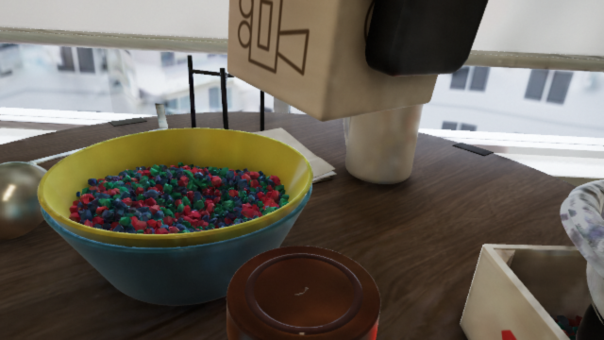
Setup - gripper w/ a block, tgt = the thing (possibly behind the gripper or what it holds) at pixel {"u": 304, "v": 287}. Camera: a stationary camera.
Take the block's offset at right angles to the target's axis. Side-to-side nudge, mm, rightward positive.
-1.9 mm

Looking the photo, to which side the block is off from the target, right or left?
Right

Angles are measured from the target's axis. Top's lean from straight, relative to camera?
4° toward the camera.

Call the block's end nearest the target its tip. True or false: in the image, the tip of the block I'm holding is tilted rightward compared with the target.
False

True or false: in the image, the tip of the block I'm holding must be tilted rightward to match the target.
True

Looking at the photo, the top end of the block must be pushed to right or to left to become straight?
left

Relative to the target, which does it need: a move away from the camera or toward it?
away

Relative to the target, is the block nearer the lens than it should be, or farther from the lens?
Nearer

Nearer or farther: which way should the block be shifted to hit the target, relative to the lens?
Farther
